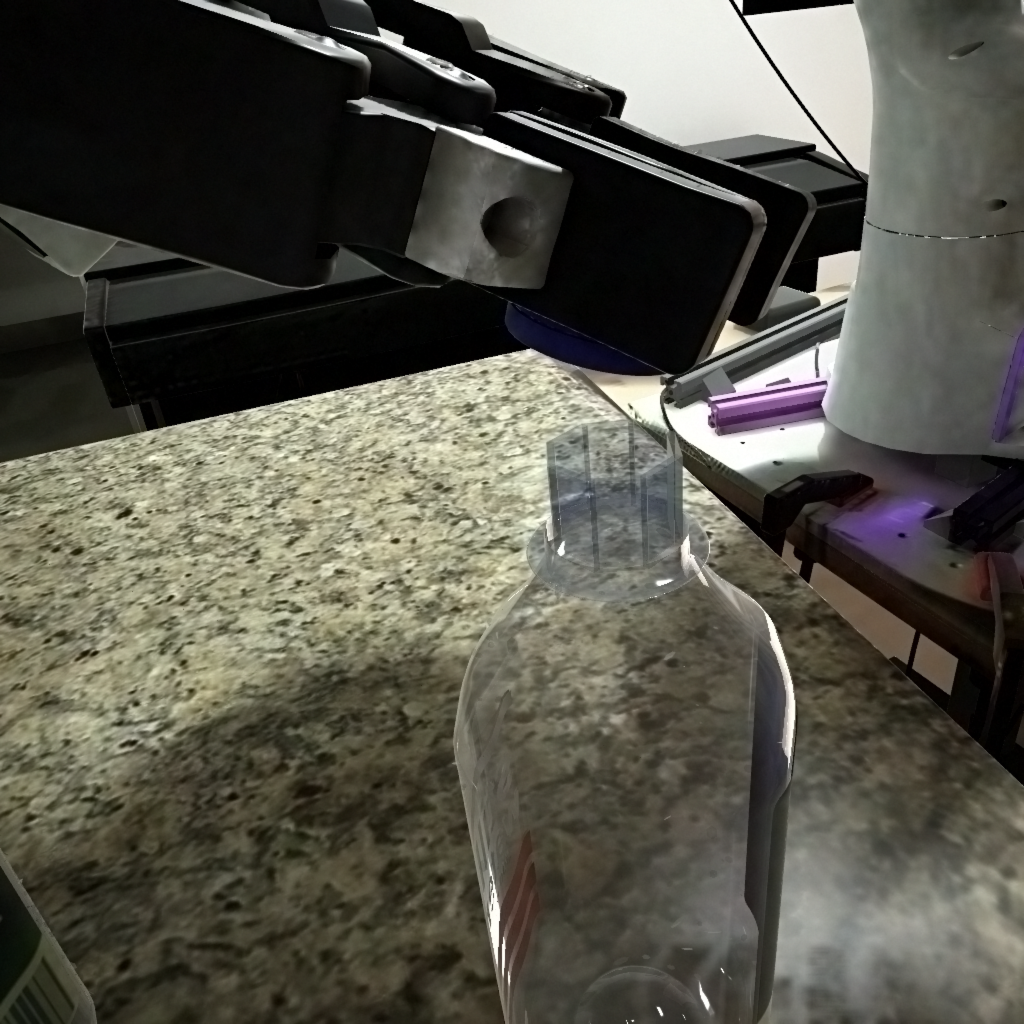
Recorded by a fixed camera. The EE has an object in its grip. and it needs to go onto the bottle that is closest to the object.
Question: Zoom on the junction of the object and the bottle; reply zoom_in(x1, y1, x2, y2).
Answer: zoom_in(430, 210, 760, 540)
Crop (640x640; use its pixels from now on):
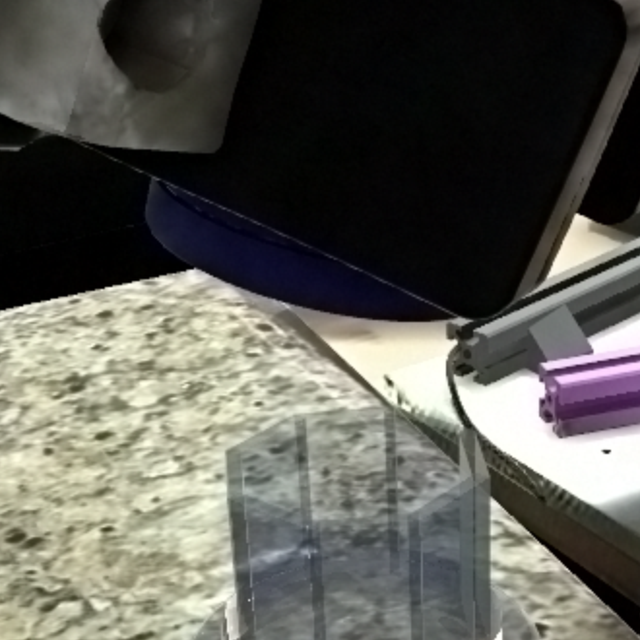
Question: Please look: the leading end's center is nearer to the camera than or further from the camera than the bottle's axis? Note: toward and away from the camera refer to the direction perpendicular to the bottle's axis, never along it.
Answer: Further
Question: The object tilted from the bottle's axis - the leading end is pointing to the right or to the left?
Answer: Left
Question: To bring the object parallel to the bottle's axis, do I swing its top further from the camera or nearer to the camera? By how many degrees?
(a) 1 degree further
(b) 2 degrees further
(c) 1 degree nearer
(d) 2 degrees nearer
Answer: d
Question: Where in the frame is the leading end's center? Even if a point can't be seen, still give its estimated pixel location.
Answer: (319, 251)
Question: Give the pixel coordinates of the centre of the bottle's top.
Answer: (353, 463)
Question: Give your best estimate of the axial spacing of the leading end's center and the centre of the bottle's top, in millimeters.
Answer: 19
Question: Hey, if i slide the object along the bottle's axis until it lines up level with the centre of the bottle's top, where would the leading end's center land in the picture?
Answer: (330, 460)
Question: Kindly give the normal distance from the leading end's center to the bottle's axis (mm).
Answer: 2
